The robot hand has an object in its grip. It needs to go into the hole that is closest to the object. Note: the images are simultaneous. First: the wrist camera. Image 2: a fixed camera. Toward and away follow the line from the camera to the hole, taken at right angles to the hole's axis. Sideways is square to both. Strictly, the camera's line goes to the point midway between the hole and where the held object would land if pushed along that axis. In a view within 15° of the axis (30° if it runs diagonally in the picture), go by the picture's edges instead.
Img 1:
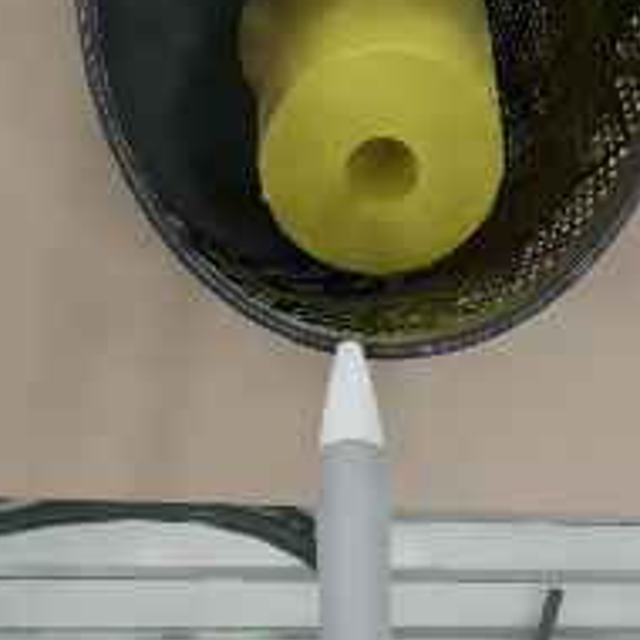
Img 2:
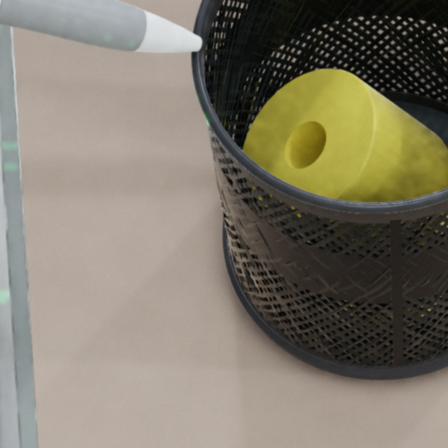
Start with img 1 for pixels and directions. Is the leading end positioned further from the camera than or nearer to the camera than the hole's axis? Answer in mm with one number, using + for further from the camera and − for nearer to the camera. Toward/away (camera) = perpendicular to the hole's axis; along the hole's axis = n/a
-2.8
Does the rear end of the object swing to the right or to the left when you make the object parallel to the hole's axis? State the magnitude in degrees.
1° right
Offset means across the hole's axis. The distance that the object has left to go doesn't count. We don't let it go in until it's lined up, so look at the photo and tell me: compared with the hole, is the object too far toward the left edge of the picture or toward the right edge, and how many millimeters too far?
Toward the left edge, 6.2 mm
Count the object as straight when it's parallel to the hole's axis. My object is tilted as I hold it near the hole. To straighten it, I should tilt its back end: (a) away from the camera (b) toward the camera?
b
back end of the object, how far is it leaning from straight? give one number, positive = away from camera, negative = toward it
+23°
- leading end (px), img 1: (349, 345)
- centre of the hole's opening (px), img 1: (381, 172)
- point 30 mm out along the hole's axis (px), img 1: (389, 304)
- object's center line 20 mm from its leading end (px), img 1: (352, 480)
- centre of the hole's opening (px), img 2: (305, 144)
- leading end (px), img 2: (199, 44)
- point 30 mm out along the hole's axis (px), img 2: (226, 92)
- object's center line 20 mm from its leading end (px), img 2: (119, 26)
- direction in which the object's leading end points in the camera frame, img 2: [0.87, 0.15, 0.48]
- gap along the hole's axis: 41.1 mm
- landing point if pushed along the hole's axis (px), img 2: (308, 119)
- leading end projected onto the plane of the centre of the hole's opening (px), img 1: (342, 158)
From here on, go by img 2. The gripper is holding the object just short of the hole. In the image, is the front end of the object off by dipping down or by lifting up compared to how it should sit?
up
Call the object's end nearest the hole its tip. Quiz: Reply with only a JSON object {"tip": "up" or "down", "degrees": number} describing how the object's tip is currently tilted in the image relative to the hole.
{"tip": "up", "degrees": 19}
